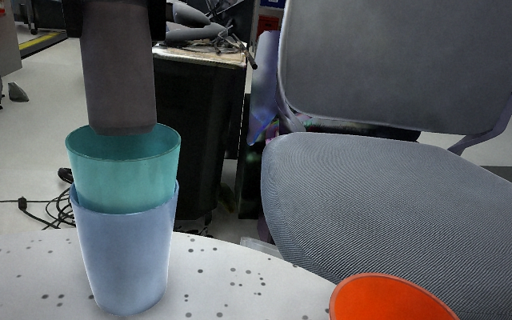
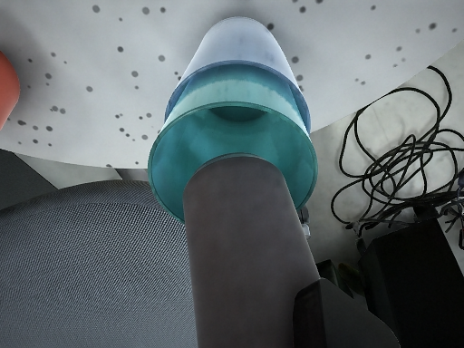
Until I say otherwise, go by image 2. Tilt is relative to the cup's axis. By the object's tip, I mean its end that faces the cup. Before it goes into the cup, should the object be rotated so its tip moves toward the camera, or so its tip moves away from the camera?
It should be rotated so its tip moves away from the camera.

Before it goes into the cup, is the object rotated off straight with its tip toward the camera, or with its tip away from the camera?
It's rotated with its tip toward the camera.

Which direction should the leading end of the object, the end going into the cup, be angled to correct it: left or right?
right
